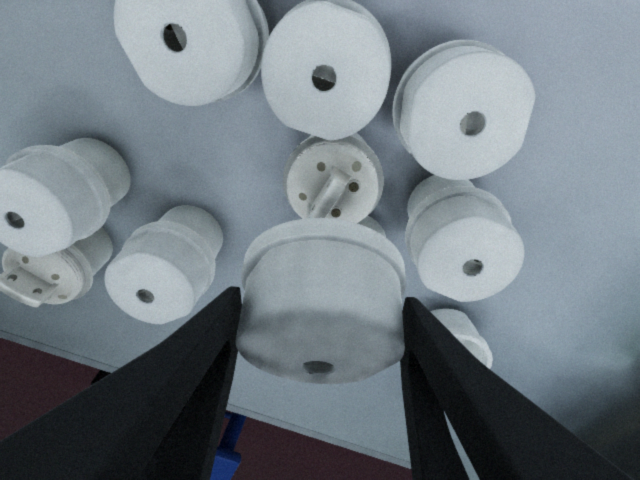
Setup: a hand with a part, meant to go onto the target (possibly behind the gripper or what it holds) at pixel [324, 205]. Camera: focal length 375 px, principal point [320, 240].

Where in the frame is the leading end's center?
[323, 272]
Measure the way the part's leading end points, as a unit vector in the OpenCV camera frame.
[0.05, -0.75, 0.66]
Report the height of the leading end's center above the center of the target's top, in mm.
45
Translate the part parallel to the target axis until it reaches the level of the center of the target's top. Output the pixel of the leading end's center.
[330, 210]
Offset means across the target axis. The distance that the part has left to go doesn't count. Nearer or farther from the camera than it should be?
farther
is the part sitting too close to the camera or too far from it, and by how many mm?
too far from the camera, 2 mm
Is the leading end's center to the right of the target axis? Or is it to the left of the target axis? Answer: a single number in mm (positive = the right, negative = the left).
3
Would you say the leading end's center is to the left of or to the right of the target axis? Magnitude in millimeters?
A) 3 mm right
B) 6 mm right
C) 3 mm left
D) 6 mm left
A
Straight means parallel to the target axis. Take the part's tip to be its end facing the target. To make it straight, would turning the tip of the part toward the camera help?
No
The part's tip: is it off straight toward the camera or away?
Toward, by 18°.
